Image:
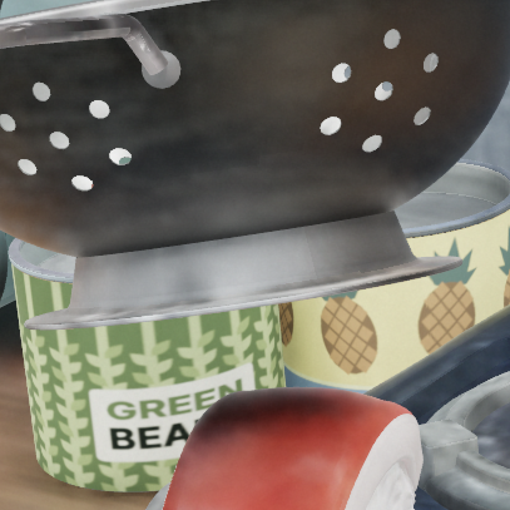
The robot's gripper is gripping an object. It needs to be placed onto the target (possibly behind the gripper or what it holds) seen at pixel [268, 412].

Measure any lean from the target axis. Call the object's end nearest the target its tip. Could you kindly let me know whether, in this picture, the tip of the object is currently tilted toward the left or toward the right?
The tip is tilted toward the right.
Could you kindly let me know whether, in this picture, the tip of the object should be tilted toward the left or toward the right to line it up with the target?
The tip should be tilted toward the left.
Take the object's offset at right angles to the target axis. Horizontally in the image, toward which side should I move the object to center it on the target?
The right.
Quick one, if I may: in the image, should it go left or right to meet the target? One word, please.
right
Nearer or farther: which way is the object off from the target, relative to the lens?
Nearer
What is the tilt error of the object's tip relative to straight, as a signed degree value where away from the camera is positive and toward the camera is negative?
-16°
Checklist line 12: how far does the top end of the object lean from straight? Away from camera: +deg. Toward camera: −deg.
16°
